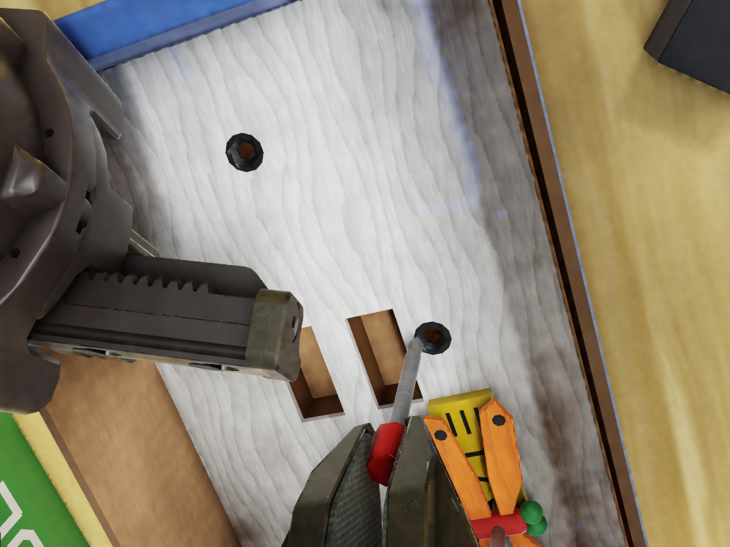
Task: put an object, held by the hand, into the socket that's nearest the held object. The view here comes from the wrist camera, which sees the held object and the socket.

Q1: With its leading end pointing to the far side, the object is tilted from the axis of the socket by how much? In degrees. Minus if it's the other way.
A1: -4
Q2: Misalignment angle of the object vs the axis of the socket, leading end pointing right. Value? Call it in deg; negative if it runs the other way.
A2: -1
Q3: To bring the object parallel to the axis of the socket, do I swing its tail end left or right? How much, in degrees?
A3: Left, 1°
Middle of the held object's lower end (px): (417, 339)
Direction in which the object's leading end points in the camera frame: [0.18, -0.46, 0.87]
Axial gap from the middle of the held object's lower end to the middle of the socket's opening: 3 mm
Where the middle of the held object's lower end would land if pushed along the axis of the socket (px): (418, 334)
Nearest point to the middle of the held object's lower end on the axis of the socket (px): (431, 343)
